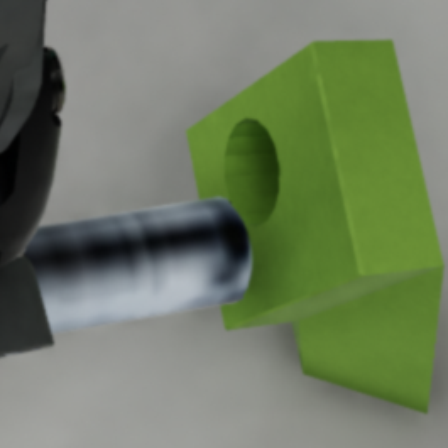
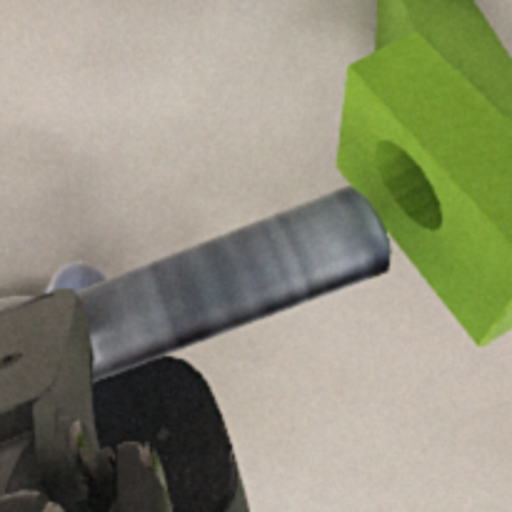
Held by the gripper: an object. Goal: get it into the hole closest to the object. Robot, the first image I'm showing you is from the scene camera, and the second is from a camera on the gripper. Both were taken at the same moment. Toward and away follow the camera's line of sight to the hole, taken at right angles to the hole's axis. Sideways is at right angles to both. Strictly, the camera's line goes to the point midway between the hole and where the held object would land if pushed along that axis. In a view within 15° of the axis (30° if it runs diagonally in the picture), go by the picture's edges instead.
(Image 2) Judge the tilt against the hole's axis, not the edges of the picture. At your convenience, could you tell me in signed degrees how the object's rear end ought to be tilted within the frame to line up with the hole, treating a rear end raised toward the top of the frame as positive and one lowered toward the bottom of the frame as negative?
-8°
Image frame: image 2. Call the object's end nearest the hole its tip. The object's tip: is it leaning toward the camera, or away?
toward
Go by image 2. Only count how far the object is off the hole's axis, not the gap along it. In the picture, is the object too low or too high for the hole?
It's too low in the picture.
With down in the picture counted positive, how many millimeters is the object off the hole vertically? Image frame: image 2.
3.7 mm
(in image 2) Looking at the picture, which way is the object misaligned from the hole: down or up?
Down
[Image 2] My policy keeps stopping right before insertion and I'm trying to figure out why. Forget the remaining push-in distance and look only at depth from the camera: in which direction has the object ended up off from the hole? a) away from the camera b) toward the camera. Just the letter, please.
a
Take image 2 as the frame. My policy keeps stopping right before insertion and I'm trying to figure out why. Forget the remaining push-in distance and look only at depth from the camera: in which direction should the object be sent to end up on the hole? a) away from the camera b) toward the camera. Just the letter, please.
b
